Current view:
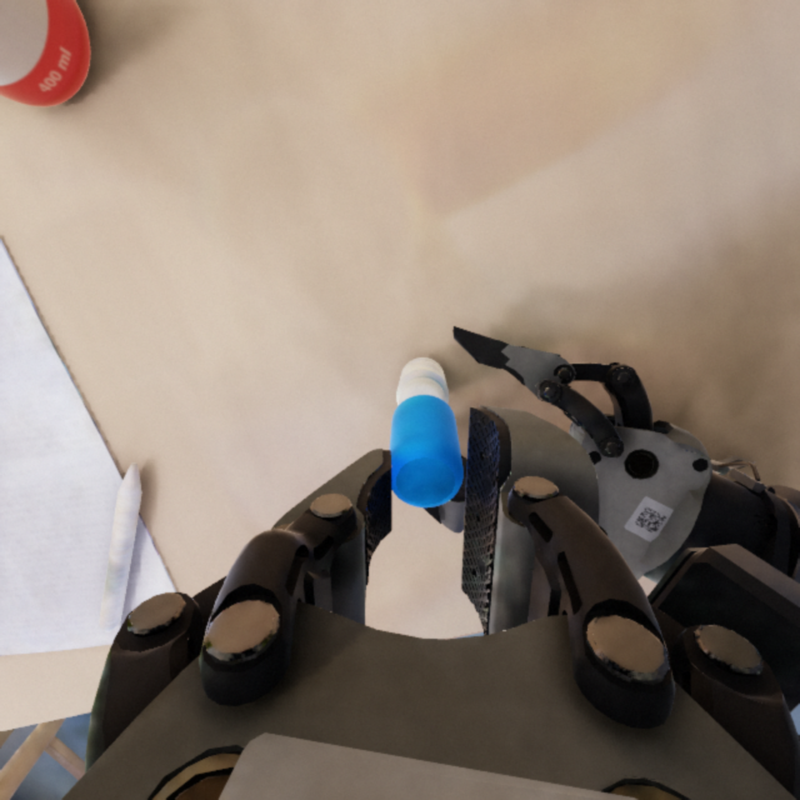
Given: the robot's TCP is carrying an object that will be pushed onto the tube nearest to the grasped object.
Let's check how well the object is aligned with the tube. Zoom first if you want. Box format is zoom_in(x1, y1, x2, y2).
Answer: zoom_in(320, 340, 490, 510)
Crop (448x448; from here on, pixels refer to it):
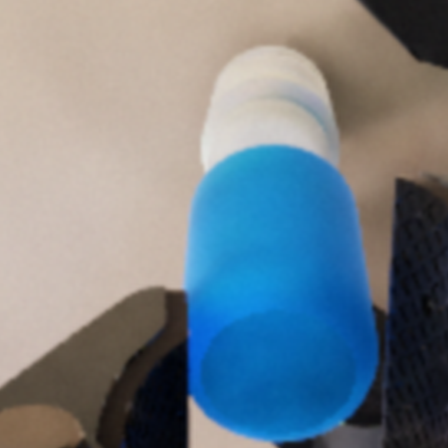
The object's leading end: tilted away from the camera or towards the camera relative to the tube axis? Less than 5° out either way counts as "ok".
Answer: Towards
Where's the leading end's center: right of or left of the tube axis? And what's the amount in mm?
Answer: 0 mm
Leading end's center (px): (272, 217)
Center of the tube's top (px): (270, 174)
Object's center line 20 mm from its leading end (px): (275, 295)
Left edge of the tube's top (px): (206, 175)
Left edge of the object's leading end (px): (189, 218)
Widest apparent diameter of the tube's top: 128 px
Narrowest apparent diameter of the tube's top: 122 px
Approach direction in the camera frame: [0.05, -0.26, 0.97]
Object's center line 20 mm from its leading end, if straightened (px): (273, 266)
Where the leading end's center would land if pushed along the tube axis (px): (272, 171)
